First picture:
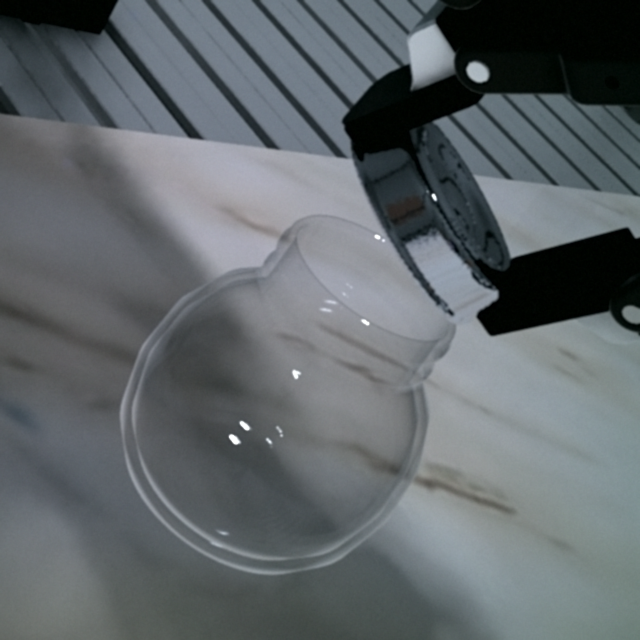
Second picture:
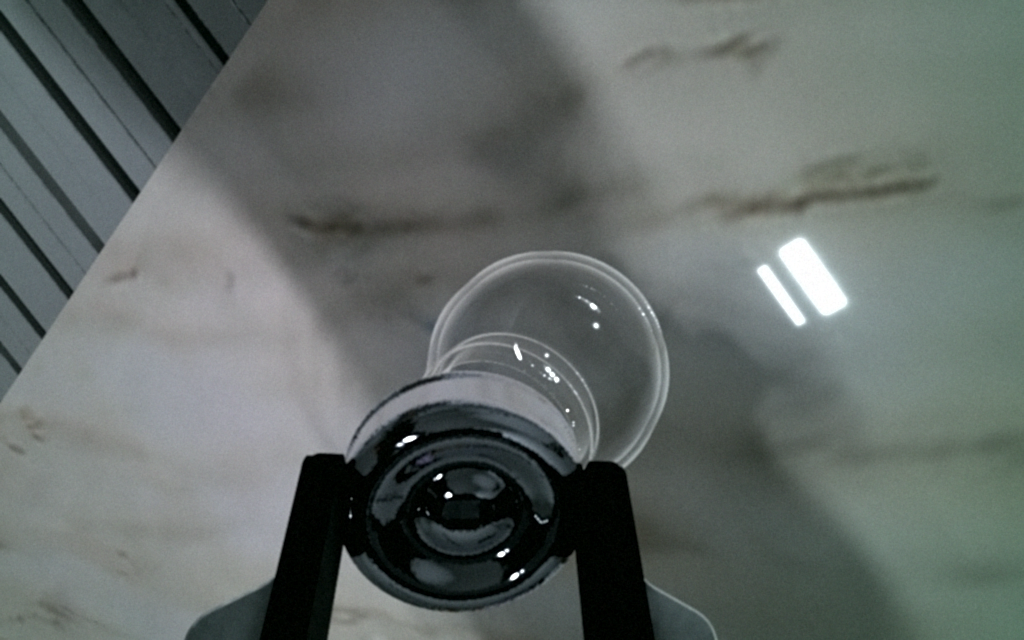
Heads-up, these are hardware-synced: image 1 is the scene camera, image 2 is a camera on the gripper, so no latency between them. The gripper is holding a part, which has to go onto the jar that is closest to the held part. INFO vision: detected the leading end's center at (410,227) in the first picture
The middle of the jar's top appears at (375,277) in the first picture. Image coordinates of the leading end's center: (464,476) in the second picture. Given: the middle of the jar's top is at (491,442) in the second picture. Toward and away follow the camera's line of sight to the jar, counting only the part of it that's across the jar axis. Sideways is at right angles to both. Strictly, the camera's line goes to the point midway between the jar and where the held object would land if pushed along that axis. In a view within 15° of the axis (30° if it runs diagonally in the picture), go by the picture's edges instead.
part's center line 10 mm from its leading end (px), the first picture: (447,206)
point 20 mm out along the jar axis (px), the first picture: (421,214)
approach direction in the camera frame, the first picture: [-0.51, 0.73, 0.46]
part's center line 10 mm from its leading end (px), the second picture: (465,505)
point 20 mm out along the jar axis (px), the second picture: (457,487)
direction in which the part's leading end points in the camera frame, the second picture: [-0.10, -0.33, 0.94]
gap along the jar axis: 16 mm
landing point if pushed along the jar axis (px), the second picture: (490,442)
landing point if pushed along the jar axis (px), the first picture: (375,277)
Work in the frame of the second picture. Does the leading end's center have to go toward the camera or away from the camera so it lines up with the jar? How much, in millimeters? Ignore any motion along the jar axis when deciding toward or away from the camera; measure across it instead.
0 mm
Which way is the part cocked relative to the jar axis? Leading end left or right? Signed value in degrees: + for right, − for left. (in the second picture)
-21.8
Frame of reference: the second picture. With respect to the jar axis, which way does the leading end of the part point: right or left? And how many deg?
left, 21.8 deg
